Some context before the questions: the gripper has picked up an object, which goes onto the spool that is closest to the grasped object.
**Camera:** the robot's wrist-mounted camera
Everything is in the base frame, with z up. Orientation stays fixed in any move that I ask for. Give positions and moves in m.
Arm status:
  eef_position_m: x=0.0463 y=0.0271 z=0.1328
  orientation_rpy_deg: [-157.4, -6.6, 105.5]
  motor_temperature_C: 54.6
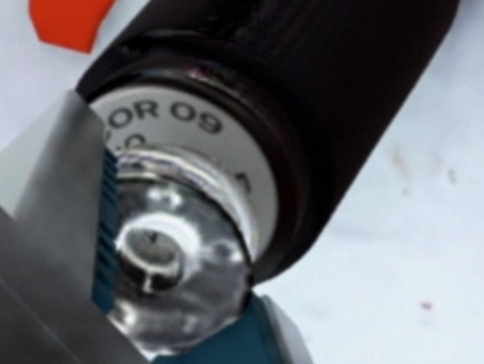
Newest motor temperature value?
54.6 C
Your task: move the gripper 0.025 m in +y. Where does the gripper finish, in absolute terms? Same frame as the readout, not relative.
x=0.0463 y=0.0521 z=0.1328
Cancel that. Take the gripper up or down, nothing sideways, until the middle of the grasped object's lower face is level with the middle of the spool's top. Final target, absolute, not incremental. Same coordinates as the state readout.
x=0.0463 y=0.0271 z=0.1213
